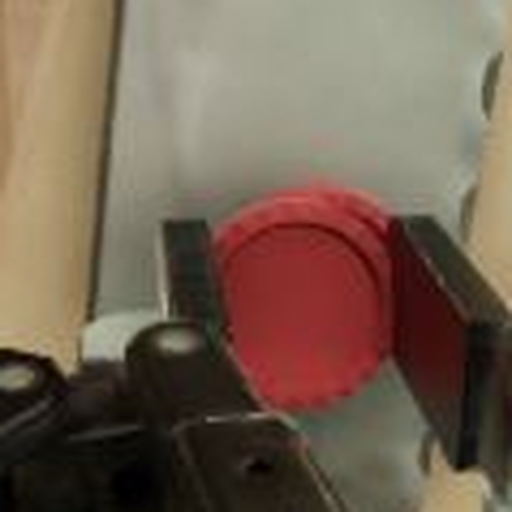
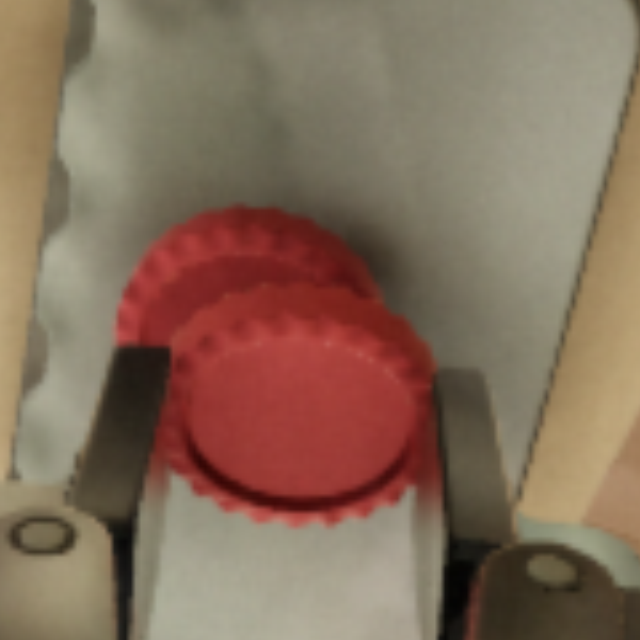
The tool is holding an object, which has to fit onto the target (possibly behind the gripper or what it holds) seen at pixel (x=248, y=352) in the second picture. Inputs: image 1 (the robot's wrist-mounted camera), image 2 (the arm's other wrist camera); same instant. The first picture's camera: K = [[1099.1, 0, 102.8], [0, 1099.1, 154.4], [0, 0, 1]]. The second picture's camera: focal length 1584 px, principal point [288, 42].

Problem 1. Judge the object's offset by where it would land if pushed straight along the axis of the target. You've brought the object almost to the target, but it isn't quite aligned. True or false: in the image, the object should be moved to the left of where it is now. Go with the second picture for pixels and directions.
True

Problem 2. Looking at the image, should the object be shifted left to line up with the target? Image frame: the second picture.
Yes

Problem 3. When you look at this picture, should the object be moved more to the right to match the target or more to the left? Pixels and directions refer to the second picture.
left

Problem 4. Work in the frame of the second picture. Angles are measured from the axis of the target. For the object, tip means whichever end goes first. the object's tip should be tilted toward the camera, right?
no

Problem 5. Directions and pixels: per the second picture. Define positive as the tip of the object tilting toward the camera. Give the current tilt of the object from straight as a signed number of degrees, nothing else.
11.4

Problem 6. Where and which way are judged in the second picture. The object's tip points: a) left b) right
a

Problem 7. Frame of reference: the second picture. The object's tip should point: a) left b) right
b

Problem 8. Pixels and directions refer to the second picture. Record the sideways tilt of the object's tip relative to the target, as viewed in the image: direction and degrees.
Left, 6.2°
